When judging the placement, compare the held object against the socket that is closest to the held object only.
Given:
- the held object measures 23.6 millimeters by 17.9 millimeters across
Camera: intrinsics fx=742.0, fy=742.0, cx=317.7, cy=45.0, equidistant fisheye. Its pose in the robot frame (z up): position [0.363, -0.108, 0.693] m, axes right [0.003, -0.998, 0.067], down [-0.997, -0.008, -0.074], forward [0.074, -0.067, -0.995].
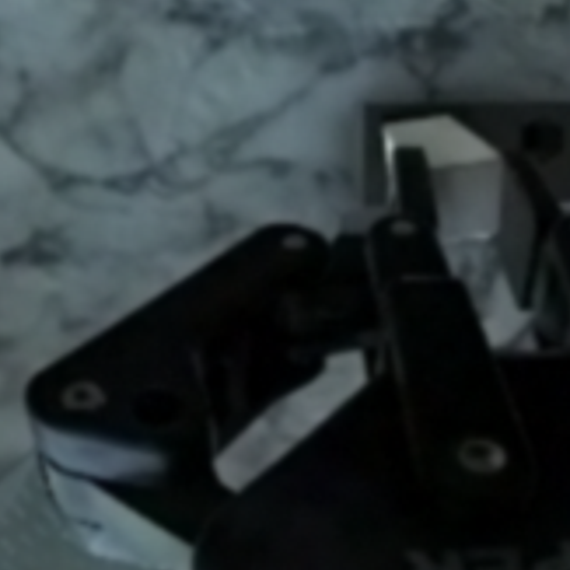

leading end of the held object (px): [418, 144]
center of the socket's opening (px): [415, 142]
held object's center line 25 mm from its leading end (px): [426, 155]
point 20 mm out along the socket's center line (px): [427, 146]
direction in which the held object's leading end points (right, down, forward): [0.04, -0.01, 1.00]
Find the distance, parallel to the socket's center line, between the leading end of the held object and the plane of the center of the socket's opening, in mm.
Hard to tell from nearly end-on: roughly 1 to 29 mm. A look from the side would help.
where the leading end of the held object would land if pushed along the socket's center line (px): [415, 143]
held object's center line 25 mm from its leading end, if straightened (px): [434, 149]
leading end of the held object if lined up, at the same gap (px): [419, 143]
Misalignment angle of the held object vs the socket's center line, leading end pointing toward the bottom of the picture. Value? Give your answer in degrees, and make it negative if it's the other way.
-5
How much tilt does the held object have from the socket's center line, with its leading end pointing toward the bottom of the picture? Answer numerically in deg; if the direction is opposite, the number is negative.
-5
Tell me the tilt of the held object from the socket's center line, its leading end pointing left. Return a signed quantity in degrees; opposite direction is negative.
-6
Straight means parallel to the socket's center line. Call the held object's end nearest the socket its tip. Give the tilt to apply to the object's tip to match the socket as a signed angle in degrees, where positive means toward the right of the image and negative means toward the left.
-6°
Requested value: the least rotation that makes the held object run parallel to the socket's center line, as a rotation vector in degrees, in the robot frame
[6, 5, 0]
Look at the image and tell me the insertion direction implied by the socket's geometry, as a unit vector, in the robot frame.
[0.00, 0.00, -1.00]
